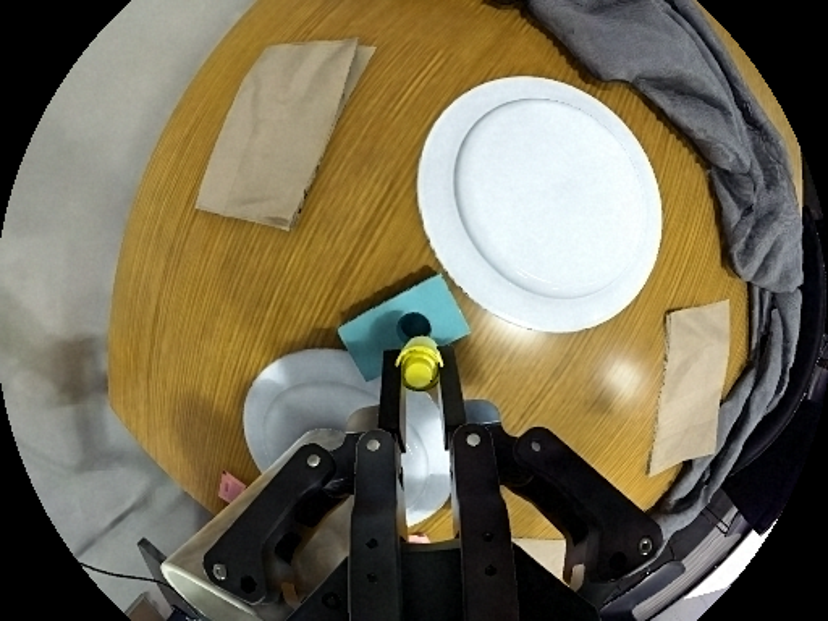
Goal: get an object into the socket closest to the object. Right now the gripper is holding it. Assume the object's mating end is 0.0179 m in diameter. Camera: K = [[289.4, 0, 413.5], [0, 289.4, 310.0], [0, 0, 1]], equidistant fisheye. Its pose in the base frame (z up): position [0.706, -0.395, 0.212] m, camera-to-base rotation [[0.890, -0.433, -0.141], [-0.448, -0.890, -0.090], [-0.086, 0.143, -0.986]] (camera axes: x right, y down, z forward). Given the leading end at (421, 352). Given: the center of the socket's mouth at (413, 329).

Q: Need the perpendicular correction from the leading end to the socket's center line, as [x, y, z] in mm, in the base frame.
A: [-3.5, 6.5, 0.0]
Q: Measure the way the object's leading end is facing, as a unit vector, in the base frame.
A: [-0.01, 0.02, -1.00]
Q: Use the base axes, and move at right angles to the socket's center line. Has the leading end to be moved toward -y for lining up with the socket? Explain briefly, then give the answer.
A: Move to the right ≈ -6.0 mm, along [0.89, -0.45, 0.00]
Move toward the bottom of the picture ≈ -4.3 mm, along [-0.45, -0.89, 0.00]
y: -6.0 × -0.45 + -4.3 × -0.89 = 6.5 mm
Answer: no
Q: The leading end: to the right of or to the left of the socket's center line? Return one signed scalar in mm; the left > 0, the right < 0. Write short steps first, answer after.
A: Leading end at (421, 352), socket at (413, 329)
Gap along the axis ≈ 28.4 mm
Pushed straight in, it lands at (425, 337)
Its miss has a component of 11.2 px to the right
Scale that way ≈ 1.86 px/mm
Offset = 11.2 / 1.86 = 6.0 mm
Answer: -6.0
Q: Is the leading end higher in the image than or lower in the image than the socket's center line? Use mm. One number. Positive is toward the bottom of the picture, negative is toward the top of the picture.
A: 4.3
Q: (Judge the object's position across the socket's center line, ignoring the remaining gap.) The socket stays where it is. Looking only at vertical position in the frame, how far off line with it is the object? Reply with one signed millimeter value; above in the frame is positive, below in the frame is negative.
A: -4.3 mm
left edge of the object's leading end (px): (404, 352)
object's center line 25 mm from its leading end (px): (418, 373)
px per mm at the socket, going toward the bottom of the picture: 1.8
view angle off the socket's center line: 13 deg
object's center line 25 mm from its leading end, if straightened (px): (417, 372)
